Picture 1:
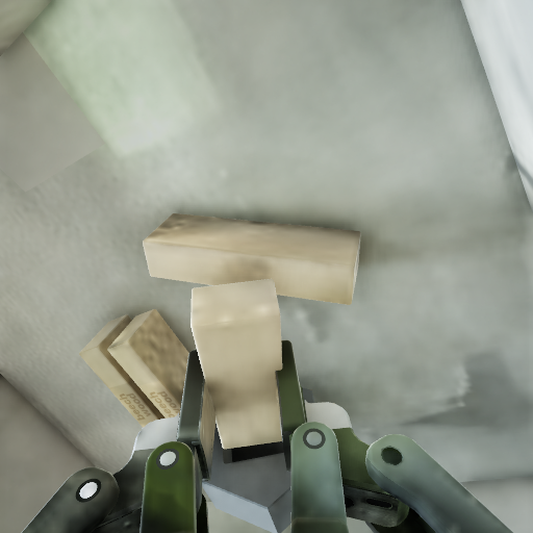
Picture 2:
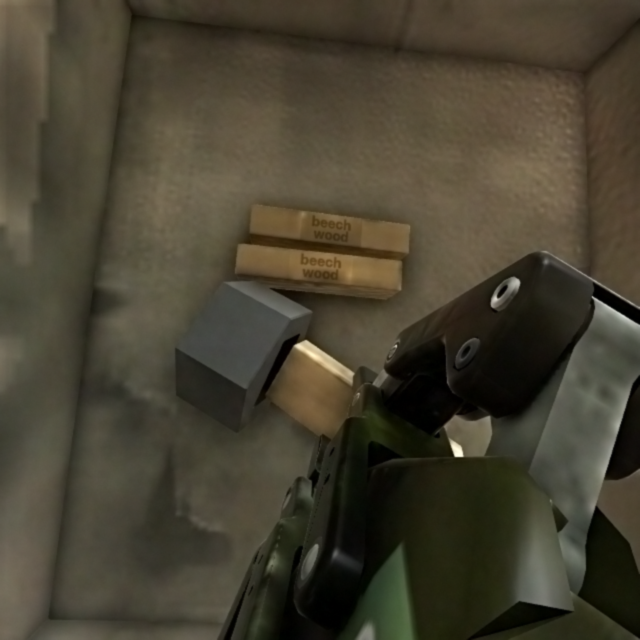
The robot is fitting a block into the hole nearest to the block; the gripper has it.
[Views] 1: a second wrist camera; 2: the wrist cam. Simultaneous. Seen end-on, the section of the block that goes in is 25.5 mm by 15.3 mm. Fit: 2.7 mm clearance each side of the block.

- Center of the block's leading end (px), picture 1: (252, 427)
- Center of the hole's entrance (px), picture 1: (258, 431)
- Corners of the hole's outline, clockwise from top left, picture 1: (220, 416), (291, 402), (300, 449), (222, 464)
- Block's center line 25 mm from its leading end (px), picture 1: (246, 395)
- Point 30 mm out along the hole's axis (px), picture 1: (245, 392)
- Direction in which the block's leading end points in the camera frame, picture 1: [0.07, 0.74, 0.67]
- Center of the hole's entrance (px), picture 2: (277, 369)
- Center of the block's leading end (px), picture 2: (285, 366)
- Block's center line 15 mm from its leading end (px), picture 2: (315, 387)
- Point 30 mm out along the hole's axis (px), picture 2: (342, 406)
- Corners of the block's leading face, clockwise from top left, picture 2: (293, 344), (305, 339), (277, 387), (263, 396)
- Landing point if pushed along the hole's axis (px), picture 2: (280, 364)
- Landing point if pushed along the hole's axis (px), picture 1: (253, 430)
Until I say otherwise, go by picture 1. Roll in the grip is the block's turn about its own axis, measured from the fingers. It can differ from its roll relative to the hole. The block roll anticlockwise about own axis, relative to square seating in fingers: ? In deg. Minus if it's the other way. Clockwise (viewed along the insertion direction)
2
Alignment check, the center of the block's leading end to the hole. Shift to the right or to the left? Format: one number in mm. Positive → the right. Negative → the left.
1.8
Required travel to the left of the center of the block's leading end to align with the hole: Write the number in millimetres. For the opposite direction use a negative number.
-1.8
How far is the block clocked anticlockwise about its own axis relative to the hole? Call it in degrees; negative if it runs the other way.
-1
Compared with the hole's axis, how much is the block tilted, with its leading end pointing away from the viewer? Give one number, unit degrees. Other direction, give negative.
2
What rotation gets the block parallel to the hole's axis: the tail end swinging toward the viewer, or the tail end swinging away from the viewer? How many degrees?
Away, 2°
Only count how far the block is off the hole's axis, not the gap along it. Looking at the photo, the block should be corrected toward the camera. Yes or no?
Yes
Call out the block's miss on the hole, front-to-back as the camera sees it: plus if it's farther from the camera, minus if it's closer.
+1.6 mm
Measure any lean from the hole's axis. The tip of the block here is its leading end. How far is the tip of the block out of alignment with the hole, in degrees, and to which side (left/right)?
4 degrees, left
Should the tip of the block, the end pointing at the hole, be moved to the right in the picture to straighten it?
Yes
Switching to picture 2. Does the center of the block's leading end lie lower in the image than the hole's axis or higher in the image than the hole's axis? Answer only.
Higher
